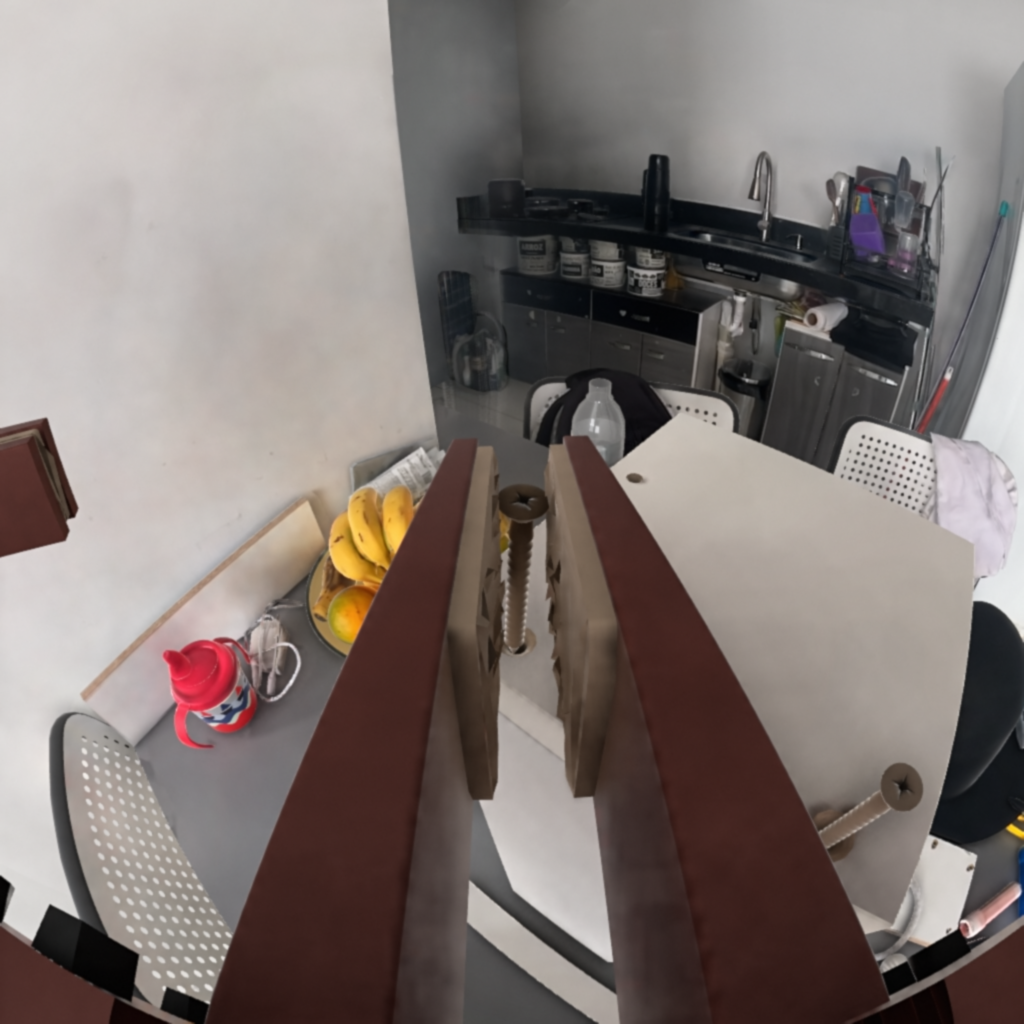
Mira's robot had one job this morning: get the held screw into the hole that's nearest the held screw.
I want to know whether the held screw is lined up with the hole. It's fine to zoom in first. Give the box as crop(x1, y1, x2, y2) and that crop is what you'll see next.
crop(440, 550, 660, 770)
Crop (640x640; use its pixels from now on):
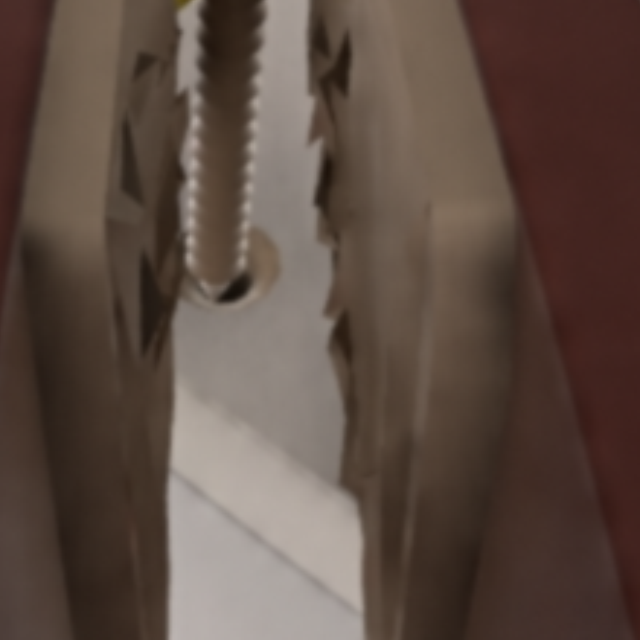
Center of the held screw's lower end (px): (212,305)
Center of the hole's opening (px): (223,264)
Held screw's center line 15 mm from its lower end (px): (222,155)
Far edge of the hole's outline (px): (220,226)
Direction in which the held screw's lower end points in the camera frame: [-0.04, 0.77, 0.64]
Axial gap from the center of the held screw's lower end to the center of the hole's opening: 2.8 mm
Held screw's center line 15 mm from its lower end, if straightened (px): (199,154)
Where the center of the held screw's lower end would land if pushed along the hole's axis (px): (215,328)
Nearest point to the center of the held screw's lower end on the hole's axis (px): (222,240)
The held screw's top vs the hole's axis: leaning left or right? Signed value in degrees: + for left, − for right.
-5
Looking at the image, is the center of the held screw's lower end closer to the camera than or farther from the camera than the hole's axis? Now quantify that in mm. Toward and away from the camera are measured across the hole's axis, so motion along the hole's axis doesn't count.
5.1 mm closer
